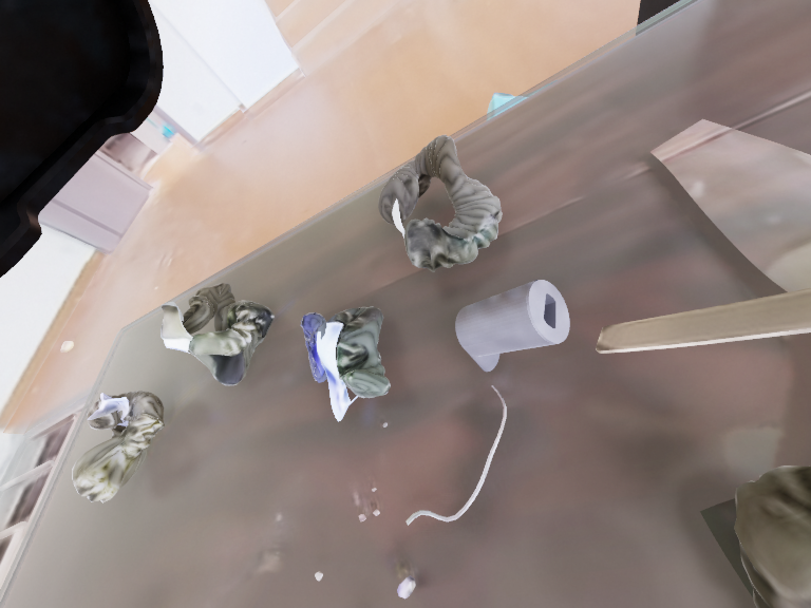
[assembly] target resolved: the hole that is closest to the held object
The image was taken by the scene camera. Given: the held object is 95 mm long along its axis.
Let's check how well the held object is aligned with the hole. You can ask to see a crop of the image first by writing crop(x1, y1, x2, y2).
crop(440, 190, 740, 490)
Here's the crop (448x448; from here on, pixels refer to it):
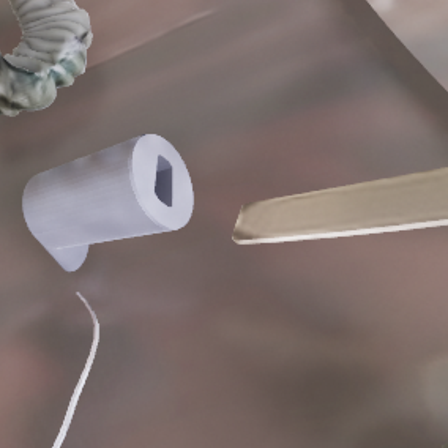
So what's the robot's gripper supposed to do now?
Move the held object 9 mm up in the image and 3 mm farther from the camera. Then slide it straight in.
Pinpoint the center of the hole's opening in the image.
[164, 180]
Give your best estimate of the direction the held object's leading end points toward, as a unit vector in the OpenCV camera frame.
[-0.52, 0.27, 0.81]
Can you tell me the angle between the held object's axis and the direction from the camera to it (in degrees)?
65°
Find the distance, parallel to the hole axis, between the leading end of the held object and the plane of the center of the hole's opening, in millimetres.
9 mm
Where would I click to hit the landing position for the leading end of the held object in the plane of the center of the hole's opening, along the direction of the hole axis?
[171, 236]
